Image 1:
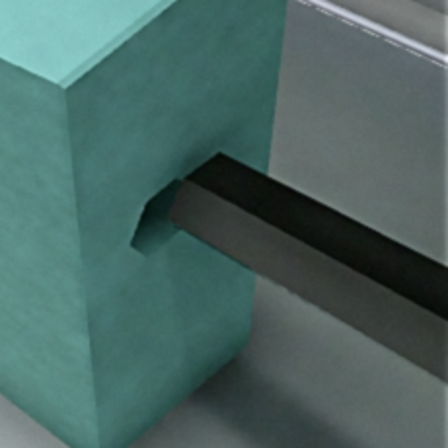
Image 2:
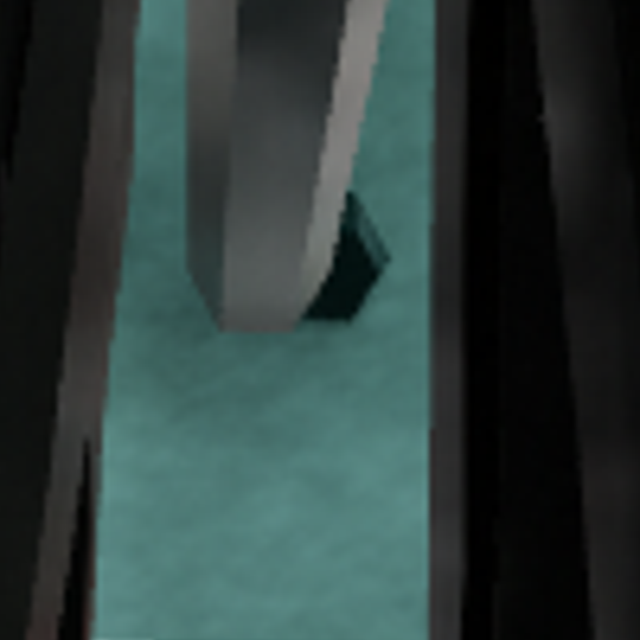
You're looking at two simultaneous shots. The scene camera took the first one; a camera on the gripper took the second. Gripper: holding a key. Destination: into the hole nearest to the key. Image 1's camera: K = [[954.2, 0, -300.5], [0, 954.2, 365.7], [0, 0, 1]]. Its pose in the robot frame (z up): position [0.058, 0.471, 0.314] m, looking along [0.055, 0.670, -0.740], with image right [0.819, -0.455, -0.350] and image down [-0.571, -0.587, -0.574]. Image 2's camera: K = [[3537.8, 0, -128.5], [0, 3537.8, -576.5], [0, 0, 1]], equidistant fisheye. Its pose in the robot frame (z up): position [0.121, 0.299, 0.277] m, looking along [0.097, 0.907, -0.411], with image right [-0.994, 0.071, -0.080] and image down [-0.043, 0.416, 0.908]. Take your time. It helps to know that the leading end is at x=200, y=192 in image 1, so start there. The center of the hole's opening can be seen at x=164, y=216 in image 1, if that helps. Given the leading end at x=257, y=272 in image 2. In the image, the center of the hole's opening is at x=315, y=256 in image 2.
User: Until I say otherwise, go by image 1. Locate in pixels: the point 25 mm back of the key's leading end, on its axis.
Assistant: x=442, y=324

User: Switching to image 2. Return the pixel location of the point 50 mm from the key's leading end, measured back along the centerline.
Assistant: x=274, y=95

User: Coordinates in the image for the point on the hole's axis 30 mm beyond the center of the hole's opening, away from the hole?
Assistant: x=301, y=152

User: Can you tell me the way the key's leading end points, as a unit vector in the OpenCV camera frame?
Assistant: [0.09, 0.41, 0.91]

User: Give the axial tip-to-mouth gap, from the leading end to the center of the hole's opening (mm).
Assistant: 1.4 mm

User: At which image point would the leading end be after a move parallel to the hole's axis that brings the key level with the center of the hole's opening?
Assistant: x=258, y=276

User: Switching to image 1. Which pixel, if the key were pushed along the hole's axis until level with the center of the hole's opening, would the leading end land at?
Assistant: x=189, y=186

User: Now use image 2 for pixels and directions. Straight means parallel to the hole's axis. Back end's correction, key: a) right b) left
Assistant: b

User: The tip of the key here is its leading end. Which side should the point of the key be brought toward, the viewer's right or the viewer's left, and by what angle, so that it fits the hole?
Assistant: The viewer's right, 3.3°

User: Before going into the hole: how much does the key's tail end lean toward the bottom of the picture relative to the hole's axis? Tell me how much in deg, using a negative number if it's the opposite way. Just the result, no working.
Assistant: 0.9

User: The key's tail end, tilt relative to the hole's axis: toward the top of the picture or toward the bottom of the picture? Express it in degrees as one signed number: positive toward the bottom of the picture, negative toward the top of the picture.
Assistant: 0.9

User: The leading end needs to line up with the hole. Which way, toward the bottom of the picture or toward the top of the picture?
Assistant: Up

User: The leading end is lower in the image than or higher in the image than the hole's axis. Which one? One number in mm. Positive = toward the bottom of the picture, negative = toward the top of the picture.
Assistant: 1.1
